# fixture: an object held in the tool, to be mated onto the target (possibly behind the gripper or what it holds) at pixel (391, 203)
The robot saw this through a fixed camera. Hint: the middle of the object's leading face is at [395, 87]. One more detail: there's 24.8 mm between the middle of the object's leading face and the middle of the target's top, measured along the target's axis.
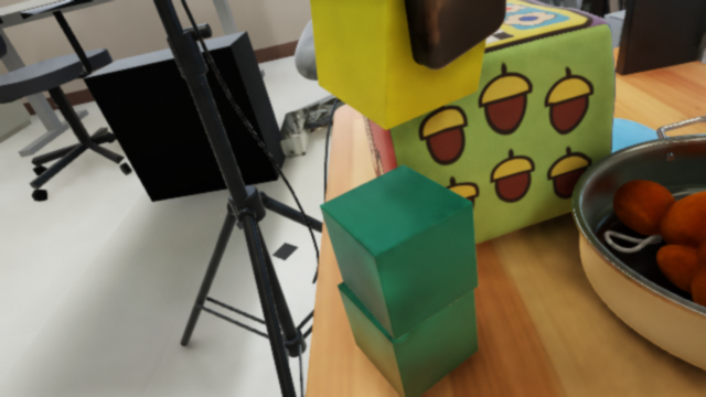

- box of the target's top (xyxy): [318, 163, 474, 257]
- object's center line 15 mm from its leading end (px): [397, 28]
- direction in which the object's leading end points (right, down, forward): [0.04, 0.75, 0.66]
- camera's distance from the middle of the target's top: 11.0 cm
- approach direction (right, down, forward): [0.21, 0.82, 0.53]
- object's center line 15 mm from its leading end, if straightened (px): [386, 27]
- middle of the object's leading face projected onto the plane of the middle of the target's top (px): [408, 170]
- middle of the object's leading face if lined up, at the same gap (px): [374, 114]
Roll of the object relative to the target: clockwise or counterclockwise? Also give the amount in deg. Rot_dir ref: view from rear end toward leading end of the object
4° counterclockwise
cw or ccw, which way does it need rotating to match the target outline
cw
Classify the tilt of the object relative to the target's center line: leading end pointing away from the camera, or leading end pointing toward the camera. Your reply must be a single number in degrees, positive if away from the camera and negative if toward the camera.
+8
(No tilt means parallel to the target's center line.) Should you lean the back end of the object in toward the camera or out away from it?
away
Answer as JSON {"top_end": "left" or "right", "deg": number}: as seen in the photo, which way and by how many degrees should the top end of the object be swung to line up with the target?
{"top_end": "left", "deg": 10}
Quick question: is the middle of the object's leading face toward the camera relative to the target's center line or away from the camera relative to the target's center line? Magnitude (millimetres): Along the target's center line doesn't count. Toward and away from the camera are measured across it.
15.1 mm away
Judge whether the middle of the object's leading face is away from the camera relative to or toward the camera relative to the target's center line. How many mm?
15.1 mm away
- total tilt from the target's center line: 13°
